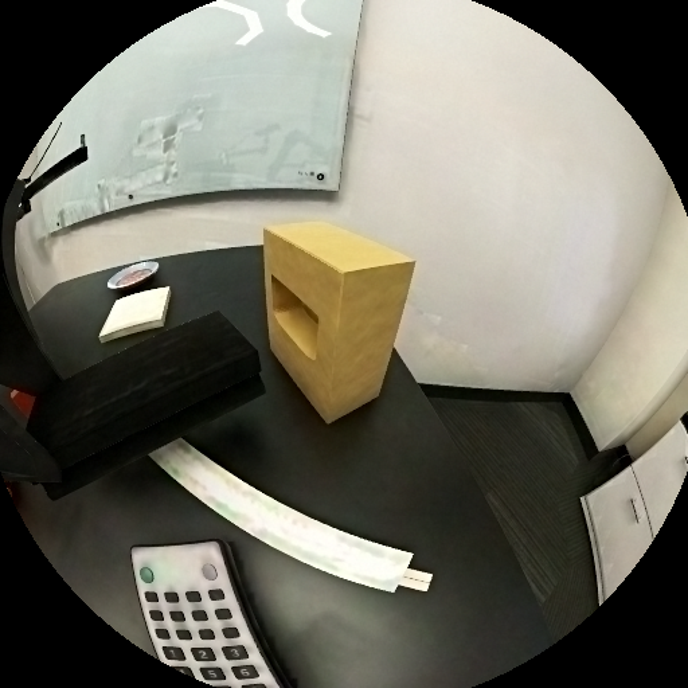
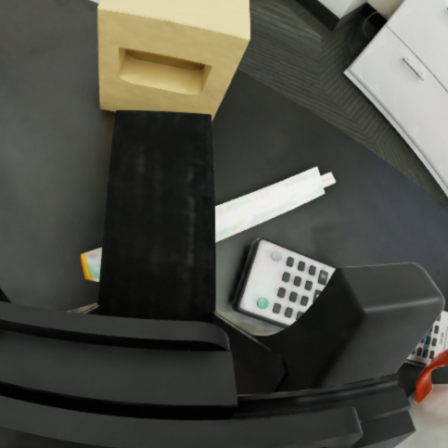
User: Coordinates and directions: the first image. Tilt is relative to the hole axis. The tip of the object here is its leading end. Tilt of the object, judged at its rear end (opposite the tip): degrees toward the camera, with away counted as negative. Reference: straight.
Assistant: 6°

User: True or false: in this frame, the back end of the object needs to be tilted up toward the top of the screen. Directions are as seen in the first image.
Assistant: True

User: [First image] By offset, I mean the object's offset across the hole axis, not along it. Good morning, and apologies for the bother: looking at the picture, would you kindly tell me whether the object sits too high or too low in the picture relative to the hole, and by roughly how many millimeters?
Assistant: Too low, by 9.1 mm

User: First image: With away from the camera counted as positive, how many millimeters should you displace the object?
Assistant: 1.2 mm

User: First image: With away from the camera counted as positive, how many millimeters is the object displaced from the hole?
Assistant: -1.2 mm
